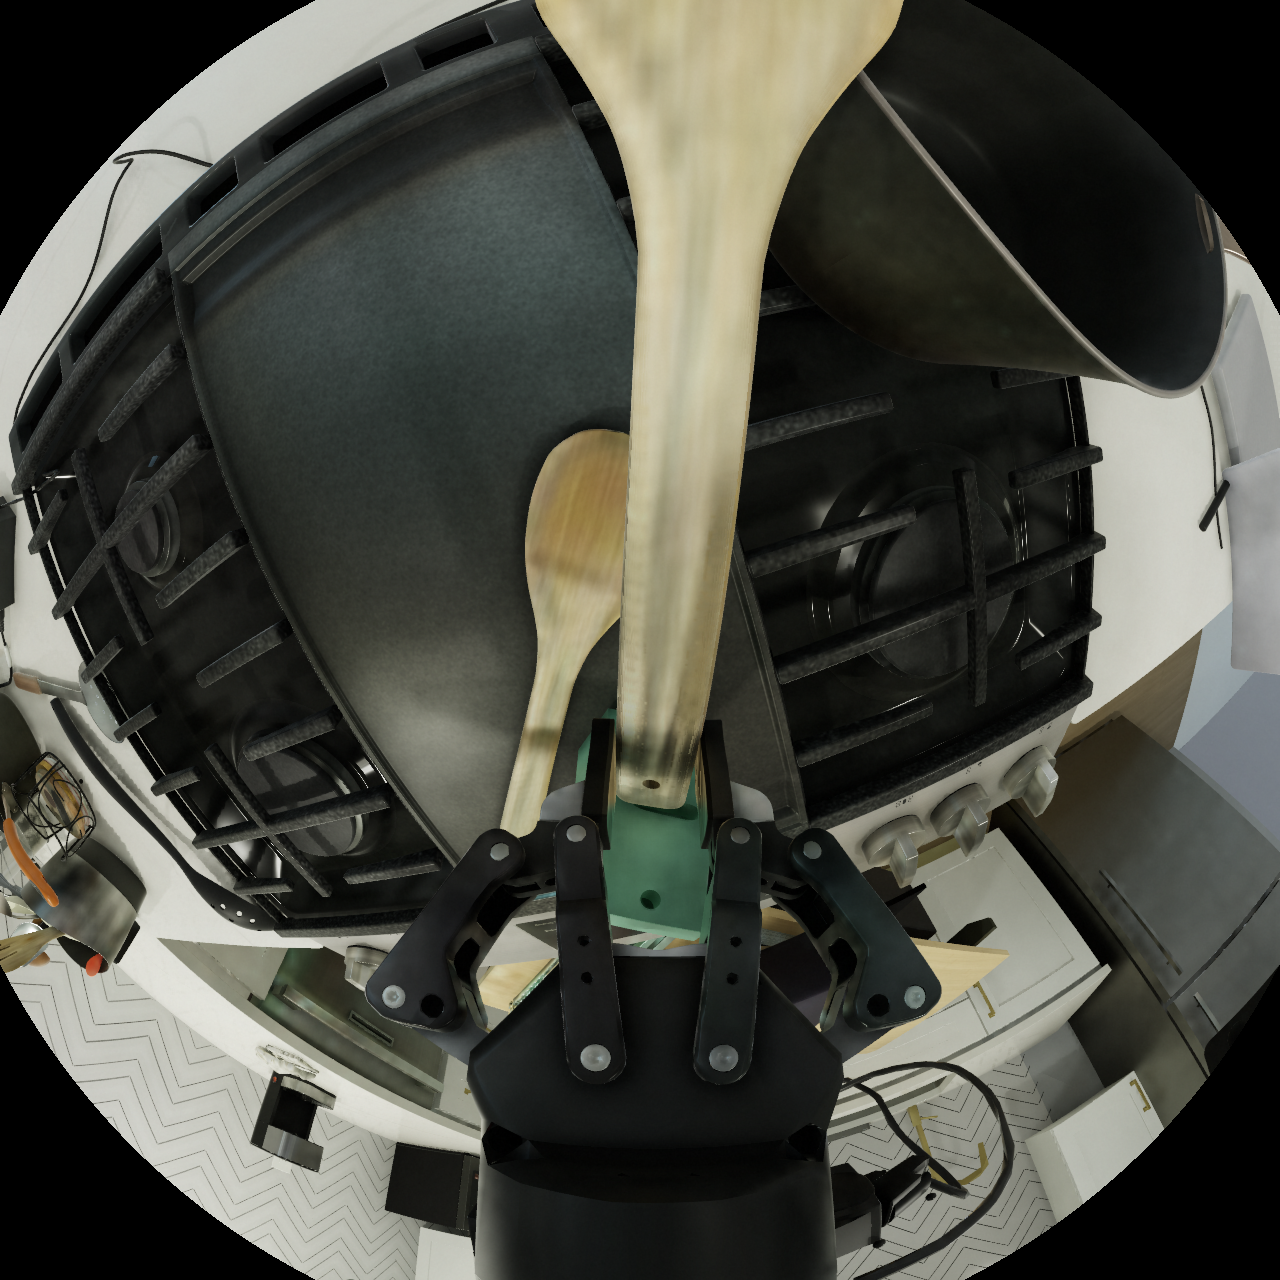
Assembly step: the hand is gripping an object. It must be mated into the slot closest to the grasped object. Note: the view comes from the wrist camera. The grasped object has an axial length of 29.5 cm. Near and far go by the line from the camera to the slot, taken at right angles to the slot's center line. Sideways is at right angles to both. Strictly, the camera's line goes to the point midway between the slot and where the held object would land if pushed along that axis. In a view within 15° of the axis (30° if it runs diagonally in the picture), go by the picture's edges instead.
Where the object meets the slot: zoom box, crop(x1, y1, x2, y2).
crop(540, 590, 820, 870)
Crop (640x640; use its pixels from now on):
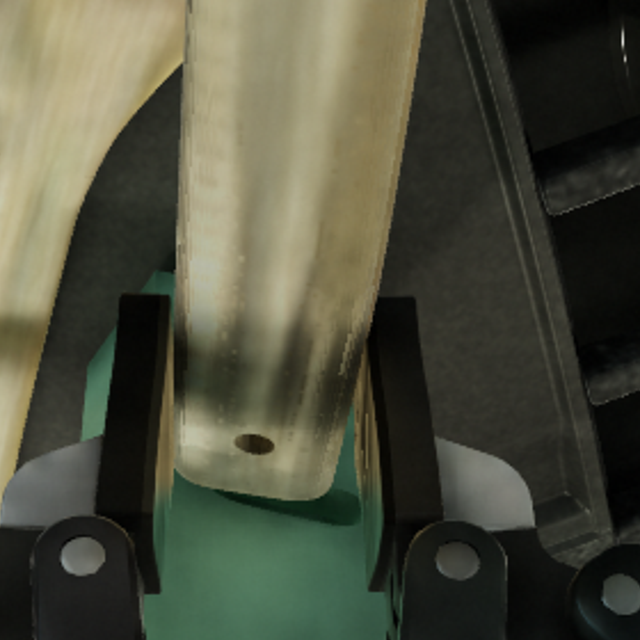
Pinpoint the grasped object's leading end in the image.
[251, 479]
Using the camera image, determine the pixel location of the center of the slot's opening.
[287, 495]
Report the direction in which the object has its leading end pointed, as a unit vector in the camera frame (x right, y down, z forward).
[-0.02, 0.68, 0.73]
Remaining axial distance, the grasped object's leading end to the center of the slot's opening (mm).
4 mm
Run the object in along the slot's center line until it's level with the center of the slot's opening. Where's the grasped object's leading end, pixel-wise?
[246, 489]
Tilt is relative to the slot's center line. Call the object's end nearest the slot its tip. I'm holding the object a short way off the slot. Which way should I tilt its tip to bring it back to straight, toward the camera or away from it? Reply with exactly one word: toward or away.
toward
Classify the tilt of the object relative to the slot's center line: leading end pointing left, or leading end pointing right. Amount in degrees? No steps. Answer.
Right, 8°
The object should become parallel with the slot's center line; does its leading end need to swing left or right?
Left
